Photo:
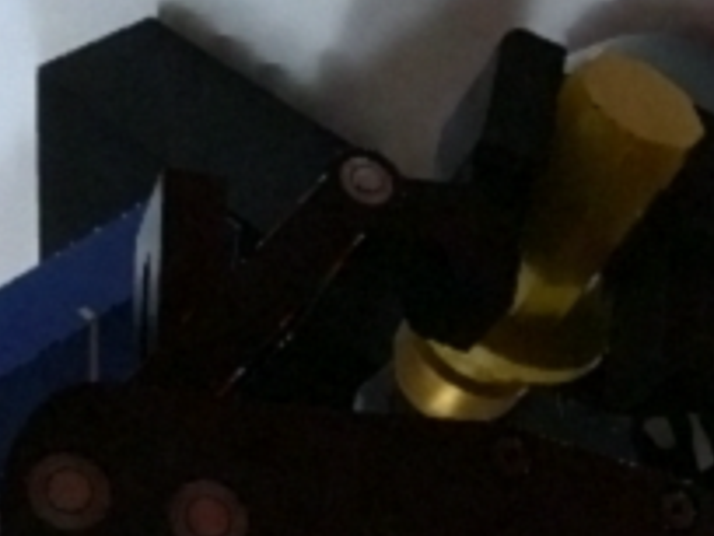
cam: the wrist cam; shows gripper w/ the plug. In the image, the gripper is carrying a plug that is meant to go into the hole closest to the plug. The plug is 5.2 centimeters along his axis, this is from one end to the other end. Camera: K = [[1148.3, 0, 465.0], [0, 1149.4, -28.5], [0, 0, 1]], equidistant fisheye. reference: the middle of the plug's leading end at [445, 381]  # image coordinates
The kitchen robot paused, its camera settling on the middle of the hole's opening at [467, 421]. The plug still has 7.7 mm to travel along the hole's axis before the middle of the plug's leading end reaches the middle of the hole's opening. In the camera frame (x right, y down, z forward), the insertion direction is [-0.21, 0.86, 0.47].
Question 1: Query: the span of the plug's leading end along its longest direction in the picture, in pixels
119
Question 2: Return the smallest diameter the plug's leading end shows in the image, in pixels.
83
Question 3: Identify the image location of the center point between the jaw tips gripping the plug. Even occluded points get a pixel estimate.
[589, 134]
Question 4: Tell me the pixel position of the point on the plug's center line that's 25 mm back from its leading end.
[530, 261]
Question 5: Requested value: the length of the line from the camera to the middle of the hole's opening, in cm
16.3 cm
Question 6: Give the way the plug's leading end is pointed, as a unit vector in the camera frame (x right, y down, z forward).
[-0.42, 0.78, 0.46]
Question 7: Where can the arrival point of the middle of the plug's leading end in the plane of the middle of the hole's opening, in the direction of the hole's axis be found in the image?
[434, 416]
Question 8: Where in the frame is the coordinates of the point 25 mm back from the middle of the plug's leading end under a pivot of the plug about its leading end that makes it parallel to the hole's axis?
[487, 247]
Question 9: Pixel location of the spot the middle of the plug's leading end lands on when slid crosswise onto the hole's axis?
[479, 386]
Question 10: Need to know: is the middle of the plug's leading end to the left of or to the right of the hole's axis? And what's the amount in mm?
5 mm left
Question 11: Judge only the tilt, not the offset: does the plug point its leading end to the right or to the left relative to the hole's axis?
left
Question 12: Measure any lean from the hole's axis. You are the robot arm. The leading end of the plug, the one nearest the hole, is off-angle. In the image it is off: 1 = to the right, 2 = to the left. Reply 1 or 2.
2
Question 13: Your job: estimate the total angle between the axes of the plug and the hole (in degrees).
13
